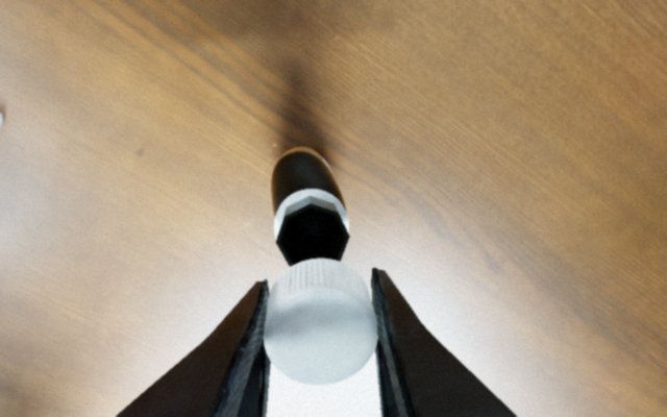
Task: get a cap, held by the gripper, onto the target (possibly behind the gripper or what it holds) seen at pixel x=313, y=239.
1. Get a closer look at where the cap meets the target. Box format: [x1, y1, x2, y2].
[210, 157, 470, 417]
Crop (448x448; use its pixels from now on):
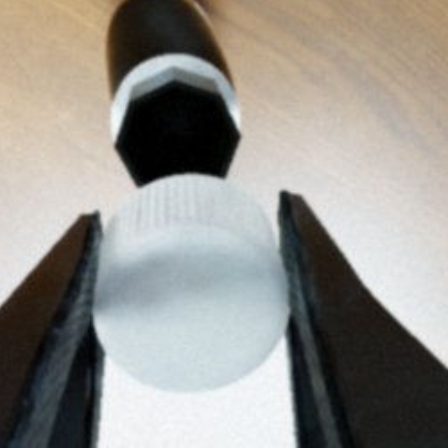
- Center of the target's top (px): x=178, y=141
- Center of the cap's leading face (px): x=189, y=254
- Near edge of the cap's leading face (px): x=181, y=173
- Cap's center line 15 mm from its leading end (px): x=193, y=309
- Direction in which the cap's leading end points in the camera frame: [-0.08, -0.27, 0.96]
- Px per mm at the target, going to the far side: 4.8
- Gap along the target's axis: 18.1 mm
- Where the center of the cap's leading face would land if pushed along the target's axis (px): x=184, y=208
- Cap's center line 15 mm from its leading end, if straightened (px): x=194, y=306
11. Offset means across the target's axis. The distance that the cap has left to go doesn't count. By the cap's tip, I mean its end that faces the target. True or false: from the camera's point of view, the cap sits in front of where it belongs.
False
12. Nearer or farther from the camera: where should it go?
nearer
